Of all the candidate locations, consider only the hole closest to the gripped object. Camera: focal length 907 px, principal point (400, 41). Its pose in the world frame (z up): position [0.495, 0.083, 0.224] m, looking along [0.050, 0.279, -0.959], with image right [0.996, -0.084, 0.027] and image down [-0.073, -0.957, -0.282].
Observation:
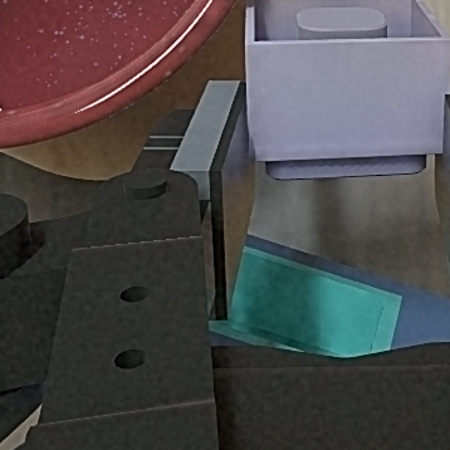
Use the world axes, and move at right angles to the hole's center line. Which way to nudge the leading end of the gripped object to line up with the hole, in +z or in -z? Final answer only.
-z

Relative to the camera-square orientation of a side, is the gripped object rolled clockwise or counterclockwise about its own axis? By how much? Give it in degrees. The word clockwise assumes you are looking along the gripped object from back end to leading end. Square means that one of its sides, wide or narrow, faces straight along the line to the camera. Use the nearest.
counterclockwise, 5°

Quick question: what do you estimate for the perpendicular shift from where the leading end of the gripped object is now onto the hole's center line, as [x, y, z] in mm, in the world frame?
[-0.6, 1.1, -1.9]

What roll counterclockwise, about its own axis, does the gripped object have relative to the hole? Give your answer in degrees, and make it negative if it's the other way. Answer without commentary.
16

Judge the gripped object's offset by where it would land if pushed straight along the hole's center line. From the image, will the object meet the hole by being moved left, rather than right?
Yes

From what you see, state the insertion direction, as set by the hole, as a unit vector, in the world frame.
[-0.35, -0.86, -0.38]

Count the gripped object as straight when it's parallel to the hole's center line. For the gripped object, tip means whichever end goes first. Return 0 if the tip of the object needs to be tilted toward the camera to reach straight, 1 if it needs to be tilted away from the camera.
0

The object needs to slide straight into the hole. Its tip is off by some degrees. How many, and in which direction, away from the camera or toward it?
9 degrees, away from the camera.

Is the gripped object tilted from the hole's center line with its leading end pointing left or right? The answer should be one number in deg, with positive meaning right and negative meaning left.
15

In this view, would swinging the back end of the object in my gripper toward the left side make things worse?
Yes

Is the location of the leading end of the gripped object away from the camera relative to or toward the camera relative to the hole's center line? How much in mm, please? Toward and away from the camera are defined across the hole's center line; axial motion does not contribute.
toward, 2.1 mm

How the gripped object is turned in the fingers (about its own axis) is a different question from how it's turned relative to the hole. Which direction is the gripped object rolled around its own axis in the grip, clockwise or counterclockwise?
counterclockwise

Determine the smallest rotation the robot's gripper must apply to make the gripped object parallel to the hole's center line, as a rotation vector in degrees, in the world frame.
[-8, 9, -13]
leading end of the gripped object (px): (341, 147)
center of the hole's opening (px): (291, 303)
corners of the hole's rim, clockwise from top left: (231, 247), (386, 297), (365, 371), (177, 310)
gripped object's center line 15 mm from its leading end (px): (341, 65)
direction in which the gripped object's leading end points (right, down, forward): [-0.02, 0.96, 0.27]
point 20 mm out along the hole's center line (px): (321, 200)
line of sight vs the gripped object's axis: 68°

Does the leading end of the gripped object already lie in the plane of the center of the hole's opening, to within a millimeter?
no
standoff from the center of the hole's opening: 31.1 mm
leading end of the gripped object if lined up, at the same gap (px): (338, 143)
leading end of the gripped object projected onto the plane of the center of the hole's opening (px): (293, 309)
